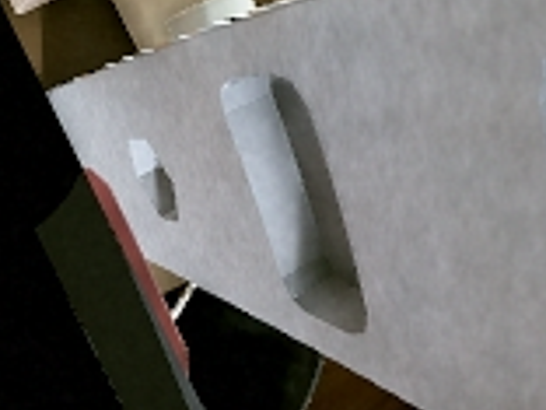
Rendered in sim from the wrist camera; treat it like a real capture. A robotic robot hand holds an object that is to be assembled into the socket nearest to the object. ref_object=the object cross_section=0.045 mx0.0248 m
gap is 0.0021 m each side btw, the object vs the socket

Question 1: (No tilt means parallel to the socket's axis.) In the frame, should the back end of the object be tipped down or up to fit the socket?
up
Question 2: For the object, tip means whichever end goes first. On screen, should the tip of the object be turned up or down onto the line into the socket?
down
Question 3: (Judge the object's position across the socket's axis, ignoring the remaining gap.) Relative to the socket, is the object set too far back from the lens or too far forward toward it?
Too far back from the lens, 11 mm.
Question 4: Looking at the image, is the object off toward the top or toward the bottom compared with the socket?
It's off toward the top of the image.
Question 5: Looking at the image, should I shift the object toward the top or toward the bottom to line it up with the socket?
Shift it toward the bottom of the image.
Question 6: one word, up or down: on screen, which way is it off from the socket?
up
